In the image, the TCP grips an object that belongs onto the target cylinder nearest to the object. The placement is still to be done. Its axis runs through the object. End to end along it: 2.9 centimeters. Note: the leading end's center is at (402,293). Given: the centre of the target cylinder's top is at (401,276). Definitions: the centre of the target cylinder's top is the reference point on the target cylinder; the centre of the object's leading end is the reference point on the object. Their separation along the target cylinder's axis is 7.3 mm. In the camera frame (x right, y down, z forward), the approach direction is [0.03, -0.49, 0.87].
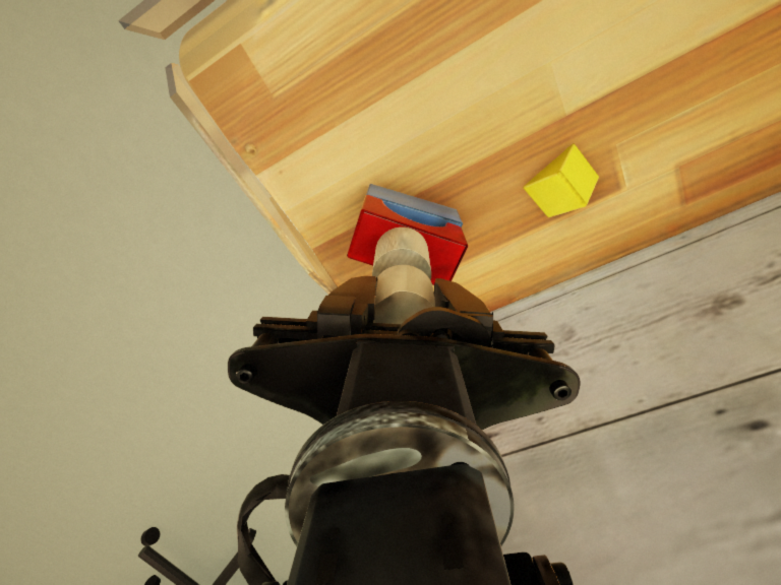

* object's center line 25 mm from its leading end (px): (402,318)
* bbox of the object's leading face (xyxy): [372, 264, 433, 319]
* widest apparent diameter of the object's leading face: 61 px
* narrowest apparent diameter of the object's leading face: 55 px
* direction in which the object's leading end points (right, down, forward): [0.03, -0.41, 0.91]
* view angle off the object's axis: 24 degrees
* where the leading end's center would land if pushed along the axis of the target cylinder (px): (402,285)
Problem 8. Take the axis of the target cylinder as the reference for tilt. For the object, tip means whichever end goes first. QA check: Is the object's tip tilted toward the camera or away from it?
The tip is tilted 5° away from the camera.
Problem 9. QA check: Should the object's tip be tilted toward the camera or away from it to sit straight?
The tip should be tilted 5° toward the camera.
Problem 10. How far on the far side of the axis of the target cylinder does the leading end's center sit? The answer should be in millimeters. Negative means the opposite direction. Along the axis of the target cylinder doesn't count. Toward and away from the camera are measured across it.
+5
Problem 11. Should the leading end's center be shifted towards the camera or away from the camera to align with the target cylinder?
towards
